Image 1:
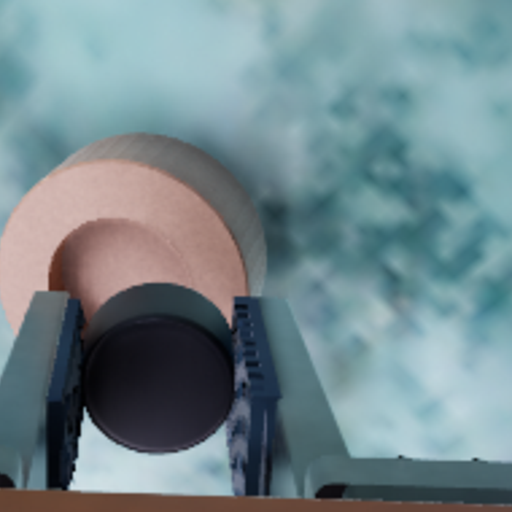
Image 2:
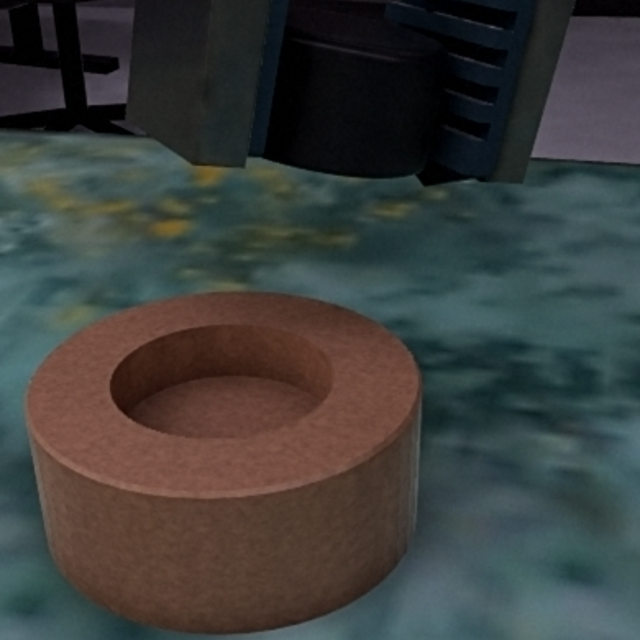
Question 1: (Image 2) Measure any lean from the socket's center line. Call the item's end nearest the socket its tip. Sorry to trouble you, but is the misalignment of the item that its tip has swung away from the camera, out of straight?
No
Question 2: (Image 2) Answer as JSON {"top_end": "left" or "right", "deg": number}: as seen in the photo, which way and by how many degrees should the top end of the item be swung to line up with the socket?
{"top_end": "left", "deg": 13}
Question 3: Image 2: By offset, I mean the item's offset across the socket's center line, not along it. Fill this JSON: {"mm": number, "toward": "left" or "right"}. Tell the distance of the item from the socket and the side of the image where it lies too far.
{"mm": 13.0, "toward": "right"}
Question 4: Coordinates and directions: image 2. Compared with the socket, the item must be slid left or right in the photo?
Left
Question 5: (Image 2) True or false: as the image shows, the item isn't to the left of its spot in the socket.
True
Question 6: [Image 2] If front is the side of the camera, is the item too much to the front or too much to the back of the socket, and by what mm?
Too much to the back, 6.7 mm.
